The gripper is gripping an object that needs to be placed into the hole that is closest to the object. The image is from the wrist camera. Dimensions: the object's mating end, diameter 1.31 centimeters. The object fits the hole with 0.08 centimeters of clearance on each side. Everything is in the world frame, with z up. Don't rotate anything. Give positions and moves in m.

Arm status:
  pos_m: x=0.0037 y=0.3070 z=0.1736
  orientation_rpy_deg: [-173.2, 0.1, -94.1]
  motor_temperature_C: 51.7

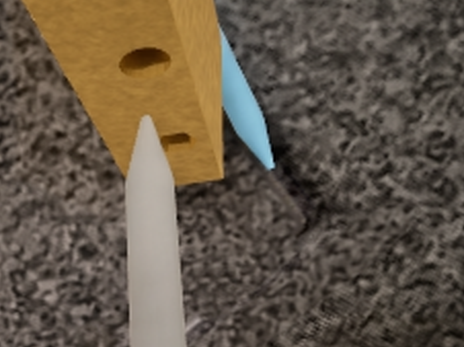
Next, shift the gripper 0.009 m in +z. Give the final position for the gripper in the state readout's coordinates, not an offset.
x=0.0037 y=0.3070 z=0.1826
